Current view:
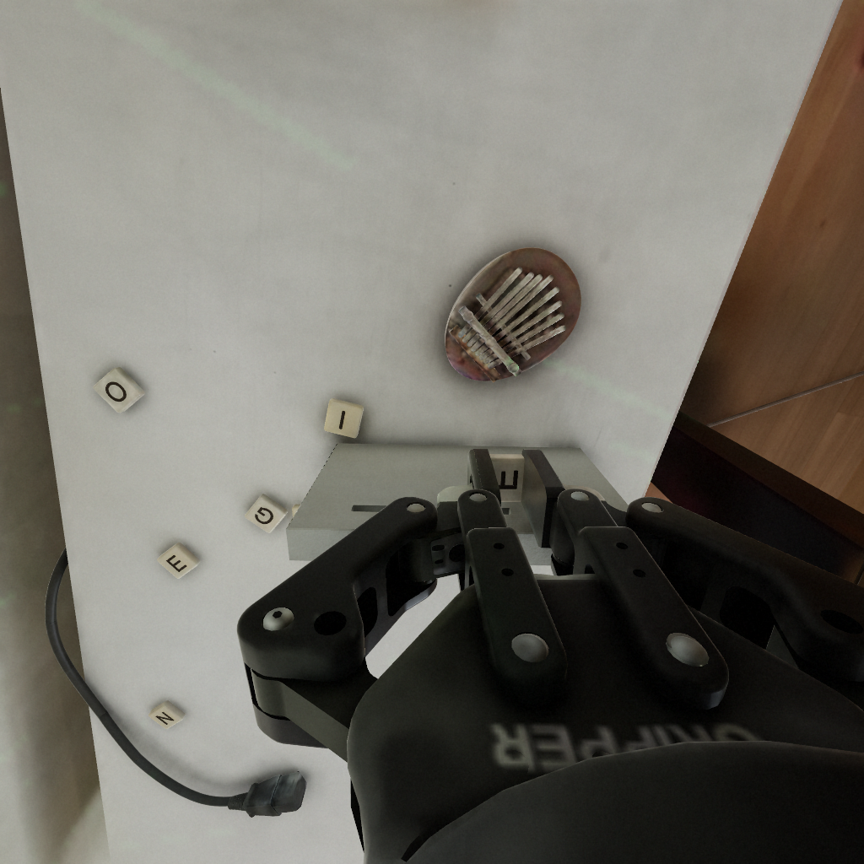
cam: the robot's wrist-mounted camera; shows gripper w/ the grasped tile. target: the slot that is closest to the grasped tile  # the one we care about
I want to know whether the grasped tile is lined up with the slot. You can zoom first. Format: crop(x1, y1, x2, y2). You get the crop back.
crop(430, 410, 580, 560)
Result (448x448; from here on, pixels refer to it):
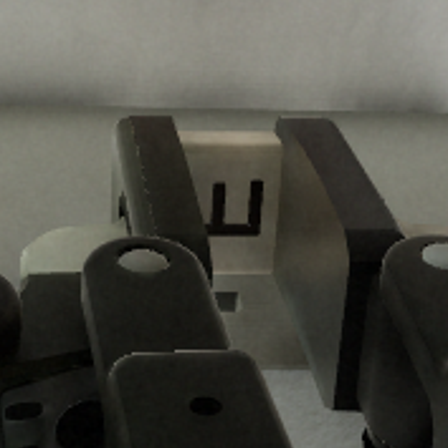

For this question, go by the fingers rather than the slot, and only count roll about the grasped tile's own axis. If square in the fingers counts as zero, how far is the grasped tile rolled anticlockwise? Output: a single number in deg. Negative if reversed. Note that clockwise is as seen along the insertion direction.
-1

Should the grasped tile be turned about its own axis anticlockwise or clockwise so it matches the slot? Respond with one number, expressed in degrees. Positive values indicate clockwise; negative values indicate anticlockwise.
0

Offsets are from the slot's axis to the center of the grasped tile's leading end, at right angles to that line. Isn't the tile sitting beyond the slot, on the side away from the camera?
No

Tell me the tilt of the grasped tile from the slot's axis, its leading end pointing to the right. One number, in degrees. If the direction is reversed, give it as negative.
1
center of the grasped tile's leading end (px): (212, 268)
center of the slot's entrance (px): (170, 300)
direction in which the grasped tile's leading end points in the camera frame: [0.00, 0.95, 0.33]
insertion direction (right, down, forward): [-0.02, 0.94, 0.34]
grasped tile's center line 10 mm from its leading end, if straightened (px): (217, 202)
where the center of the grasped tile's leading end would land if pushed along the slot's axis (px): (207, 319)
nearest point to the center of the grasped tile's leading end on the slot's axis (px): (174, 250)
